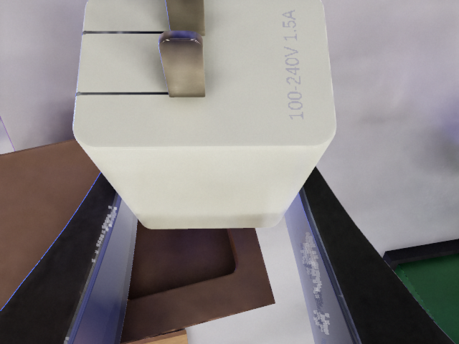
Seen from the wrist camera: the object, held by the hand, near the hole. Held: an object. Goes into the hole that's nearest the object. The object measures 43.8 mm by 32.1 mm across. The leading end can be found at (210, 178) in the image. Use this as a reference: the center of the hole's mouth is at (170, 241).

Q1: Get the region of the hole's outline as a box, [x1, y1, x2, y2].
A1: [100, 184, 241, 303]
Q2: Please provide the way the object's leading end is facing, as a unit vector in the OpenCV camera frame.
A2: [-0.03, 0.32, 0.95]
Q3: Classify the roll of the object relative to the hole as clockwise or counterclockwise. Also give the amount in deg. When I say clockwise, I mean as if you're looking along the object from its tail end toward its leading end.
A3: Clockwise, 13°
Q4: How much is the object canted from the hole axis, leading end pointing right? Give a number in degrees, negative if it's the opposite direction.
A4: 1
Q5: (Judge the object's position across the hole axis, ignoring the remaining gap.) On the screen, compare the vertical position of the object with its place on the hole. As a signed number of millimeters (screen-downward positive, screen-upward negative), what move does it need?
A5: +16.5 mm
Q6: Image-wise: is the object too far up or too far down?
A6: Too far up
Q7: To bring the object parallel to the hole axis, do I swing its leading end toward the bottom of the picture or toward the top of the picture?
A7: Up
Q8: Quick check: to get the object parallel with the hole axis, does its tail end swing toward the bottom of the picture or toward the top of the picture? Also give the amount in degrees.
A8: Down, 2°
